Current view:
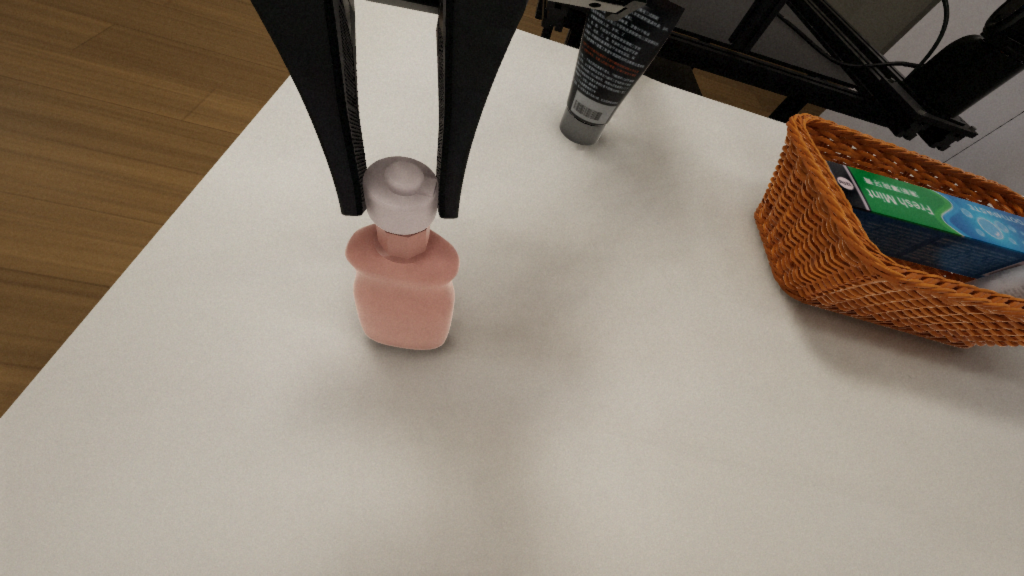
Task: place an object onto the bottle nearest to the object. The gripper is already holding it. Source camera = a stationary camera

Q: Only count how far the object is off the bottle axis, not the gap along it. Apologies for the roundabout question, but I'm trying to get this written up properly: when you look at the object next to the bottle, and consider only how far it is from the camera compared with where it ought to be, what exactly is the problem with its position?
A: It's too far from the camera
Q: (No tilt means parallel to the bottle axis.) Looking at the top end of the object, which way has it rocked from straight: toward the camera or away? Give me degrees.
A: Toward the camera, 3°
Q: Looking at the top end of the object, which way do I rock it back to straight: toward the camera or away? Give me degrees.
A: Away from the camera, 3°
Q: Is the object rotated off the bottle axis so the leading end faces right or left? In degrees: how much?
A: 0°
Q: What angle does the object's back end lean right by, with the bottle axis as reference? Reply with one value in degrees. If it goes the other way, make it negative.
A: 0
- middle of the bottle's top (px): [403, 216]
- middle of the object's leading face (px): [402, 208]
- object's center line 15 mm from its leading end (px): [401, 180]
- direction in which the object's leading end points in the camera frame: [-0.25, 0.46, 0.86]
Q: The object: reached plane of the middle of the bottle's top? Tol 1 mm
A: yes
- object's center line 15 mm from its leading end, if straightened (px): [401, 178]
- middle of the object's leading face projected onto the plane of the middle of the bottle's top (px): [402, 210]
